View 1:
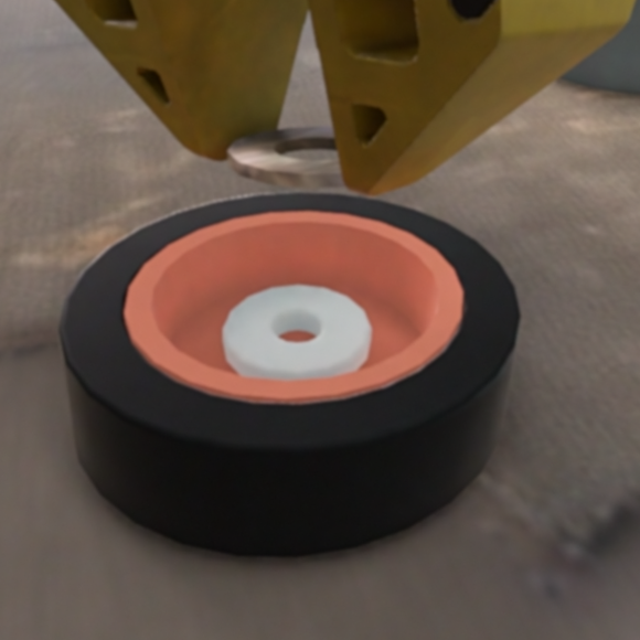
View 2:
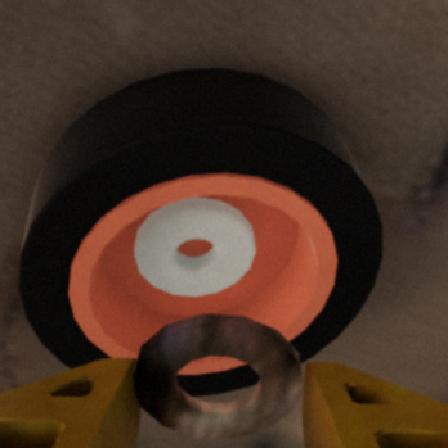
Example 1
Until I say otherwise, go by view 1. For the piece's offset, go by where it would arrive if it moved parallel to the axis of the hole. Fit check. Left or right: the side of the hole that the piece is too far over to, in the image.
Right
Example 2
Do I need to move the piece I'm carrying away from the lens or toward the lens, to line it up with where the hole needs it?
I need to move it toward the lens.
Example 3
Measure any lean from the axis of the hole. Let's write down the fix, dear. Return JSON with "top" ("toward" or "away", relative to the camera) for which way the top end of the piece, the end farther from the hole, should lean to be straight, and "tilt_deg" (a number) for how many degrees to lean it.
{"top": "toward", "tilt_deg": 10}
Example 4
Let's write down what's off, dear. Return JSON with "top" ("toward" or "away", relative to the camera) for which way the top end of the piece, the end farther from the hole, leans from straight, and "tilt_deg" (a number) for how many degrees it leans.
{"top": "away", "tilt_deg": 10}
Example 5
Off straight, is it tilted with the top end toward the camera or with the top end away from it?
Top away
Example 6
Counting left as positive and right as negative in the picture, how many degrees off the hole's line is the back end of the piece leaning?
2°
